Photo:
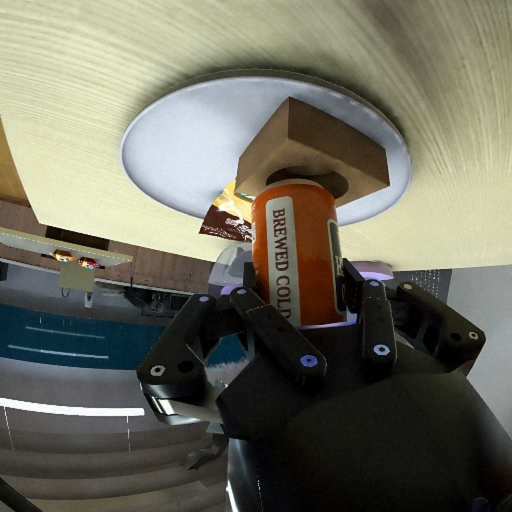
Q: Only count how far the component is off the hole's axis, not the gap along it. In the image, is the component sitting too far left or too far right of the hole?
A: Left
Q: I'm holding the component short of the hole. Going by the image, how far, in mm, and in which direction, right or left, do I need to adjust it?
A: 10.6 mm, right
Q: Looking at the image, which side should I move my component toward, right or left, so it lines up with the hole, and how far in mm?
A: Right, 10.6 mm
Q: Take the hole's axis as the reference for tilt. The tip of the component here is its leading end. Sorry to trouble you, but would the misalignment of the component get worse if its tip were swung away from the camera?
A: Yes
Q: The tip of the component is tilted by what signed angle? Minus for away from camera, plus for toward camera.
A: -3°
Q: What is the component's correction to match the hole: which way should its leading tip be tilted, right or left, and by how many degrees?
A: Right, 8 degrees
